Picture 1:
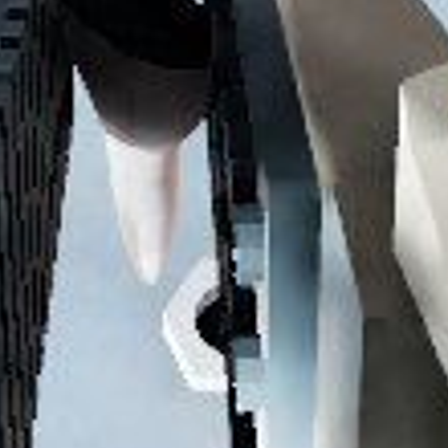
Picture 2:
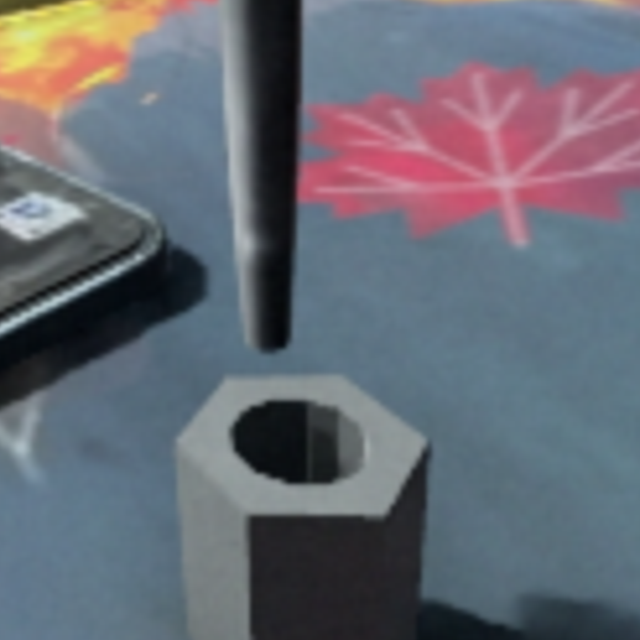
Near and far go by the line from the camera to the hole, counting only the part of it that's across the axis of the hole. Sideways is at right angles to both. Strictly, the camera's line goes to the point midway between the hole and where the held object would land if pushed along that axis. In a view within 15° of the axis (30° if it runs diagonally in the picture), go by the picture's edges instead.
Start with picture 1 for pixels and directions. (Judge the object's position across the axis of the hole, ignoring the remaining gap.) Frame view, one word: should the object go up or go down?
down

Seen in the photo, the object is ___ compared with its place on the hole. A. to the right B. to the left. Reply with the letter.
B
